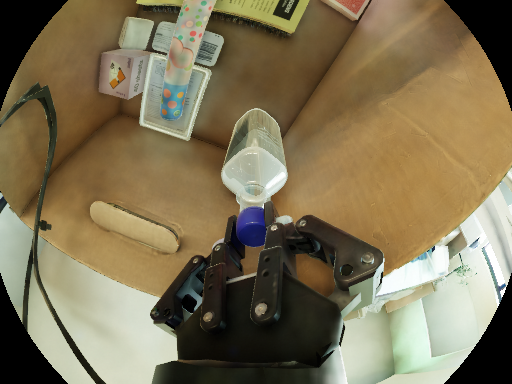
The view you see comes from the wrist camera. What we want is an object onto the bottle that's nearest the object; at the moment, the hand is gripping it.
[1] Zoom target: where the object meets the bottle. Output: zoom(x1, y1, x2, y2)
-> zoom(200, 170, 300, 270)
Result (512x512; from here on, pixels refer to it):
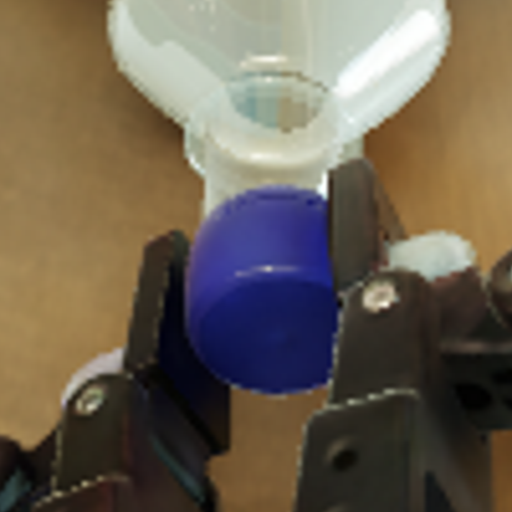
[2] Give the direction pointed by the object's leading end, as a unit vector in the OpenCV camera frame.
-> [-0.04, -0.53, 0.85]
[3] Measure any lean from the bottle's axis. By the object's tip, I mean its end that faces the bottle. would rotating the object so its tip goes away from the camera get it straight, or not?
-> no
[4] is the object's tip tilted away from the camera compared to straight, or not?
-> yes
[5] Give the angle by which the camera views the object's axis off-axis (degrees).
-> 40.1°
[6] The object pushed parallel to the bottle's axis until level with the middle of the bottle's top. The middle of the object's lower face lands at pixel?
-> (277, 220)
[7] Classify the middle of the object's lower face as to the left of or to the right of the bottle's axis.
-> Right
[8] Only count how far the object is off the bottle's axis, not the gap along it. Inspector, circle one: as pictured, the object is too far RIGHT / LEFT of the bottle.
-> Right
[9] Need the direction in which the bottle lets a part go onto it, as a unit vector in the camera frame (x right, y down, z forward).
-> [0.03, -0.70, 0.71]
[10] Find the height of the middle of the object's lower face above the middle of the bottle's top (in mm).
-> 6.2 mm
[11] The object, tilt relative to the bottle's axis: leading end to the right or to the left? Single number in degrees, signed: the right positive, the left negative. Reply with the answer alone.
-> -3.1
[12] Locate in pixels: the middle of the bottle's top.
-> (268, 220)
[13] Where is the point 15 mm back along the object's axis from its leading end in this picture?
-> (279, 309)
